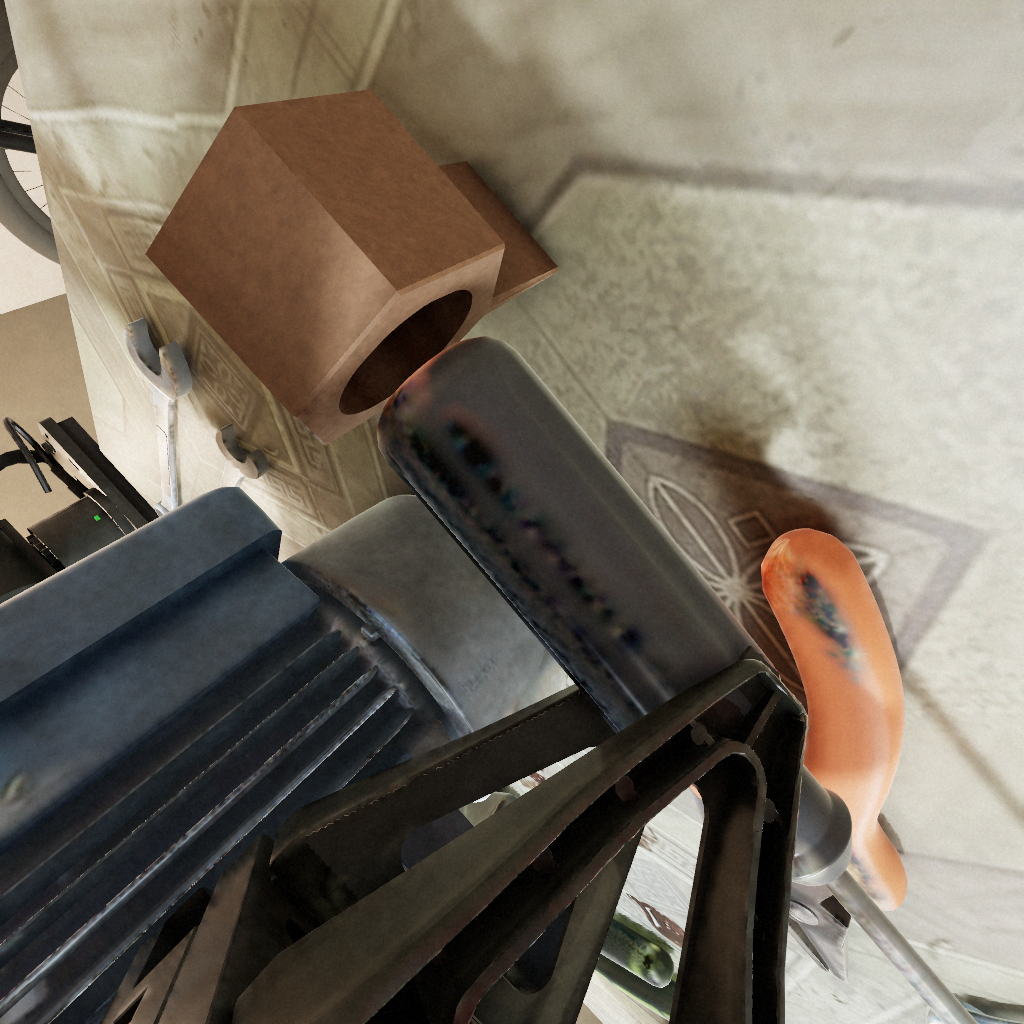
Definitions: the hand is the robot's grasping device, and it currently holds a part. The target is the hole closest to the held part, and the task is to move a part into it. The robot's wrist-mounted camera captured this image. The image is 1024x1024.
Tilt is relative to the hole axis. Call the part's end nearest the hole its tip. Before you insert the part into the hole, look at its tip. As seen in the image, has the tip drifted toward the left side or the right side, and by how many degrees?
The right side, 2 degrees

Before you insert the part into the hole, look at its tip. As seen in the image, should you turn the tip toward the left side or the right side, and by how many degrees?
The left side, 2 degrees

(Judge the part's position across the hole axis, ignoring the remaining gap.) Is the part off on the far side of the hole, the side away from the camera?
No

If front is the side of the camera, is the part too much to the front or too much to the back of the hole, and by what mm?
Too much to the front, 5 mm.
